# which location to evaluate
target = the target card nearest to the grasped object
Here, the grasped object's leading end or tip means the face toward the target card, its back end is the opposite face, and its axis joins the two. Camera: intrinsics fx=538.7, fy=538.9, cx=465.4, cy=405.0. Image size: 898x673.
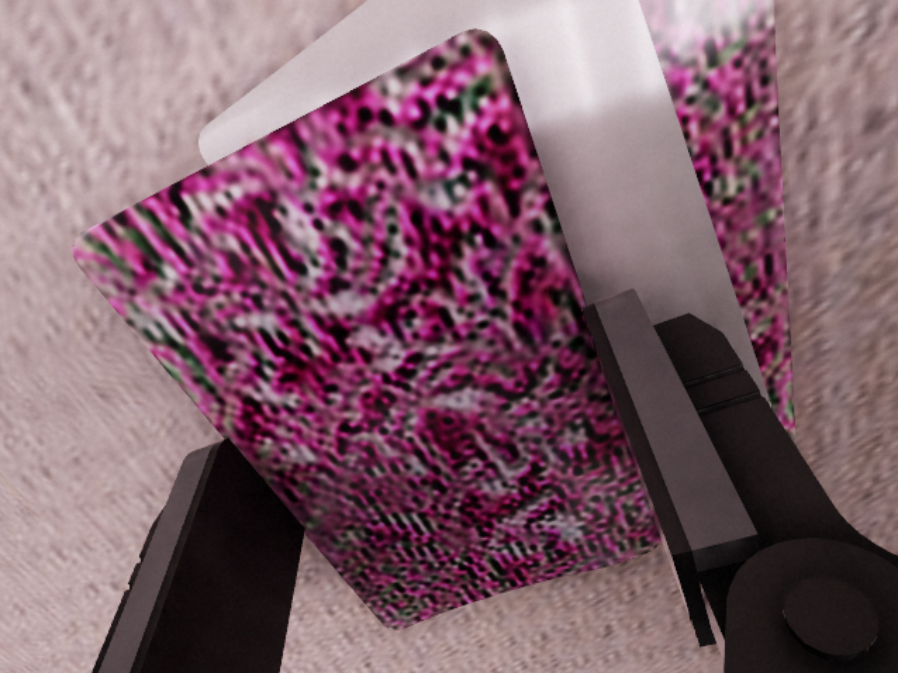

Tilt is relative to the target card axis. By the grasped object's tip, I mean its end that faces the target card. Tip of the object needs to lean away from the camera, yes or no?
Yes

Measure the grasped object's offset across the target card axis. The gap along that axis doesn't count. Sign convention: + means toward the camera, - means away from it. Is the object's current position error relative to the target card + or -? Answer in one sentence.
The error is -.

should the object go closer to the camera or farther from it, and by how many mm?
closer to the camera, 16 mm

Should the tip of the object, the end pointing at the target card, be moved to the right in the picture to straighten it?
Yes

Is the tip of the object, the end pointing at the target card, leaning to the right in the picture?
No

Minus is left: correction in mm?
12 mm

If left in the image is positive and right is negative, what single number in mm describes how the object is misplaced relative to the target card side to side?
+12 mm

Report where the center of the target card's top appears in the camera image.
(522, 314)

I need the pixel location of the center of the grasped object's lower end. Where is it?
(426, 421)

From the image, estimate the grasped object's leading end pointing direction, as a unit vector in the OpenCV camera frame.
[-0.02, -0.57, 0.82]

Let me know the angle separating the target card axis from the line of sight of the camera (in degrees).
22°

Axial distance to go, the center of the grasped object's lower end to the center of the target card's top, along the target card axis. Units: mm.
8 mm

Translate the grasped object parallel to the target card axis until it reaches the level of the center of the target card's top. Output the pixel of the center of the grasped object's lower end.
(433, 394)
